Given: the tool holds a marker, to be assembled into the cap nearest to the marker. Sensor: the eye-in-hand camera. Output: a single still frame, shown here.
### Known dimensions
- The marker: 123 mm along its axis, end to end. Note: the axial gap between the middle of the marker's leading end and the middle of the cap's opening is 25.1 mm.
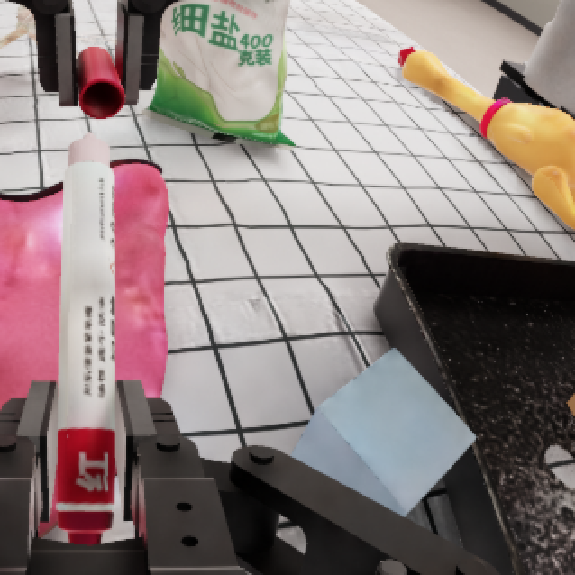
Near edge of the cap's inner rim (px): x=98, y=82
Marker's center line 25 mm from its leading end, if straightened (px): x=95, y=176
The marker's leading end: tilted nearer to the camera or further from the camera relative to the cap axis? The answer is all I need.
Nearer
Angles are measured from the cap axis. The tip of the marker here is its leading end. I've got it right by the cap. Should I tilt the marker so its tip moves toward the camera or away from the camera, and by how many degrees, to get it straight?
Tip away from the camera, 24°
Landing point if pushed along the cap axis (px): x=84, y=99
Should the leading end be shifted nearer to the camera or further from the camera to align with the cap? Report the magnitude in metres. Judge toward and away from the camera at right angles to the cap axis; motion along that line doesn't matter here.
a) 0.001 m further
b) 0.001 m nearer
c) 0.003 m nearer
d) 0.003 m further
a
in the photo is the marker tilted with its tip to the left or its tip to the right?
right
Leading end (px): x=89, y=133
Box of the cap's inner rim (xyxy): [82, 82, 121, 116]
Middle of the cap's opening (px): x=101, y=99
